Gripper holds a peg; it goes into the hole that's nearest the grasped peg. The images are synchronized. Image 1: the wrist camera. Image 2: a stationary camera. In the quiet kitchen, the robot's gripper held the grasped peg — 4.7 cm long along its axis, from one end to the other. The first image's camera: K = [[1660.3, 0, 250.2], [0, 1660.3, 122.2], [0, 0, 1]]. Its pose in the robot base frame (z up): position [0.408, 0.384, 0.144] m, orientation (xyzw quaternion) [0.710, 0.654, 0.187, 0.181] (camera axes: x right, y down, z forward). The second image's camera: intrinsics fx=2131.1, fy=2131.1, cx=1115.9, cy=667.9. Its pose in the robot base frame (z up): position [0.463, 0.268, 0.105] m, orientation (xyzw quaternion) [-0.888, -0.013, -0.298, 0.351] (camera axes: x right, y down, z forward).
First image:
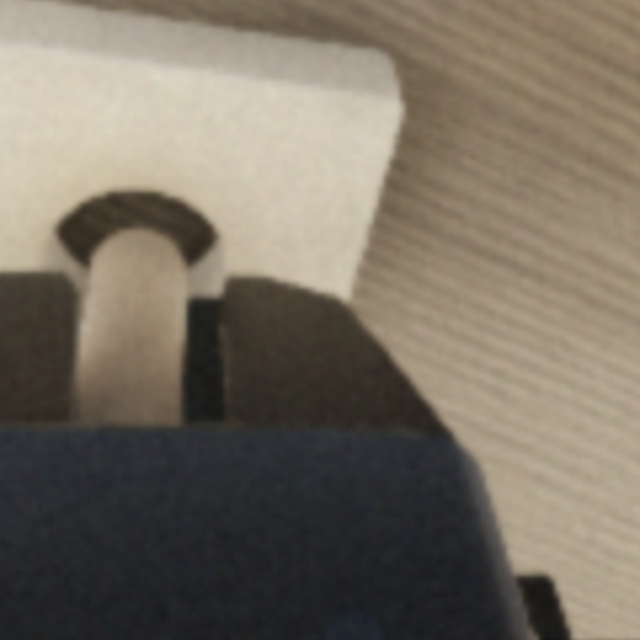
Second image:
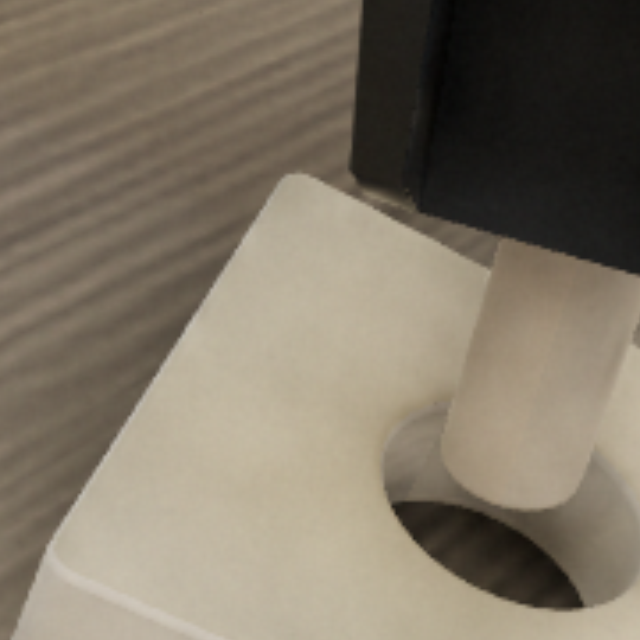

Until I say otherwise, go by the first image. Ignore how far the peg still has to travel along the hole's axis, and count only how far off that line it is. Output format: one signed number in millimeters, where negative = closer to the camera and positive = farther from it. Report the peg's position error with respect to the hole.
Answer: -1.6

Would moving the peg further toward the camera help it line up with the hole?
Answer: No

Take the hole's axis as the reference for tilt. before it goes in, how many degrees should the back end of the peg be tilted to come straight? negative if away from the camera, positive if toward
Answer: -8°

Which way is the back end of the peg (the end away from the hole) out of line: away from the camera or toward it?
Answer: Toward it
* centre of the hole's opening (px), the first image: [134, 269]
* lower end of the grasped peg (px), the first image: [138, 267]
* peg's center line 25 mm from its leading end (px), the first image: [132, 407]
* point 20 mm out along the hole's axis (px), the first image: [127, 402]
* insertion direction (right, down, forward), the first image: [-0.03, -0.50, 0.86]
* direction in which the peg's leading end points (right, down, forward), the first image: [-0.05, -0.38, 0.93]
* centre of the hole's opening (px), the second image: [521, 499]
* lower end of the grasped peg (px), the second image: [509, 466]
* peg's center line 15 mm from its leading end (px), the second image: [569, 285]
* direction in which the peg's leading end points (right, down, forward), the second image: [-0.41, 0.66, 0.62]
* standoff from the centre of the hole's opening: 2.0 mm
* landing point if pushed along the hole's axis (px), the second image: [498, 487]
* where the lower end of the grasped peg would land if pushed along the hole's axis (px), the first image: [138, 255]

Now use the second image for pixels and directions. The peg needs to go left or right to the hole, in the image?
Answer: Right
